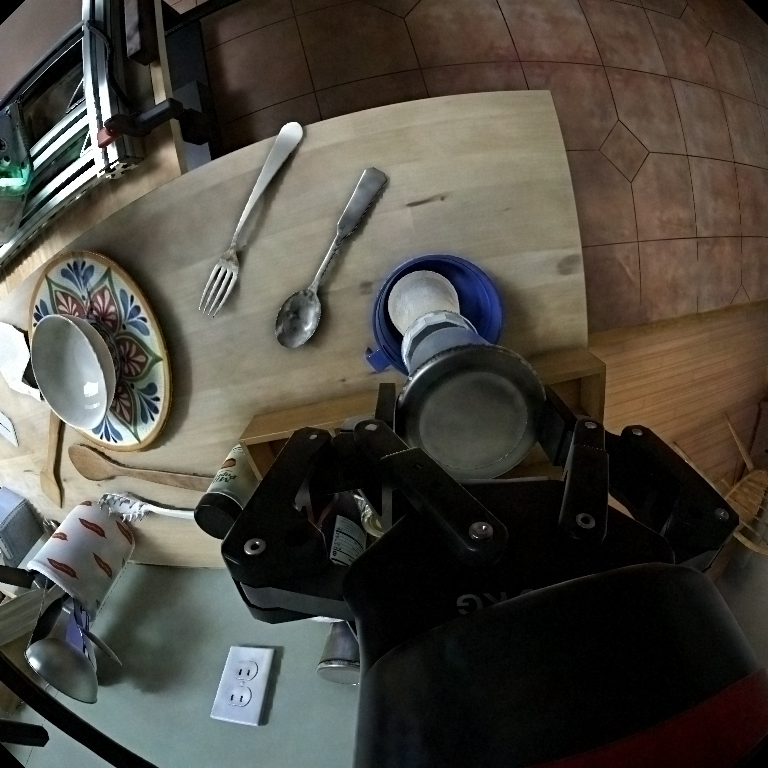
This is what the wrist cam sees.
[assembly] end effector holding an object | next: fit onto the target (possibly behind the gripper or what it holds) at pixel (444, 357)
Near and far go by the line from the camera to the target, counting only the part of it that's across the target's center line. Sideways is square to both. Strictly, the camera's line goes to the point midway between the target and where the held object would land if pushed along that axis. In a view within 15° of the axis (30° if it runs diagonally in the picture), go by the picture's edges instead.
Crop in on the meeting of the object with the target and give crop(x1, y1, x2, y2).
crop(350, 250, 550, 450)
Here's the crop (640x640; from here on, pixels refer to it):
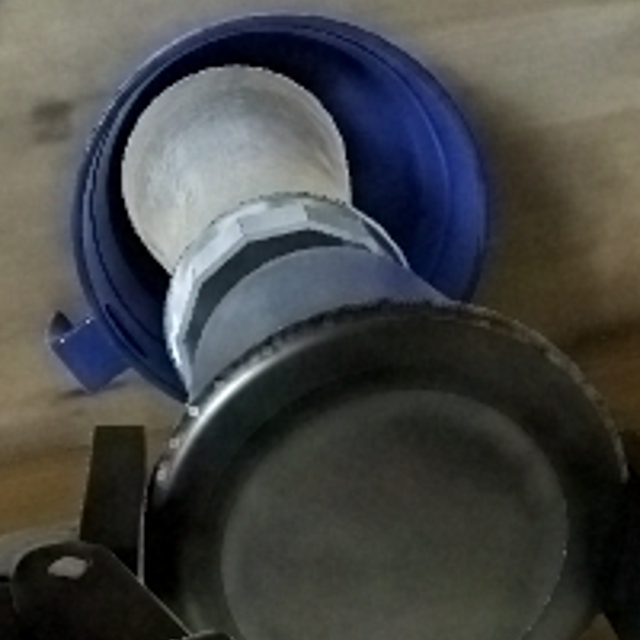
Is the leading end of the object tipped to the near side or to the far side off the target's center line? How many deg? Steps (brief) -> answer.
If it were straight, the object would be seen about 24° from end-on
It's seen about 22° from end-on
Its back end leans 24 - 22 = 2° to the near side, so its leading end points to the far side
Answer: far side, 2°
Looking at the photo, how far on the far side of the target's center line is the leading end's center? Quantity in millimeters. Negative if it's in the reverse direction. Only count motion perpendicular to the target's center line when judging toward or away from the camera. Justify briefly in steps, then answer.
Leading end at (328, 380), target at (301, 343)
Gap along the axis ≈ 2.9 mm
Pushed straight on, it lands at (326, 373)
Its miss has a component of 37.7 px to the far side
Scale that way ≈ 5.27 px/mm
Offset = 37.7 / 5.27 = 7.2 mm
Answer: 7.2
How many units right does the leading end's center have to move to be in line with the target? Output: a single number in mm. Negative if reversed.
-2.1
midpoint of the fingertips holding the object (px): (361, 469)
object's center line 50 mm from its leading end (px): (380, 509)
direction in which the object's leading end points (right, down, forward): [0.03, -0.39, 0.92]
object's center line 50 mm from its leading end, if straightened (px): (384, 518)
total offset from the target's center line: 7.5 mm
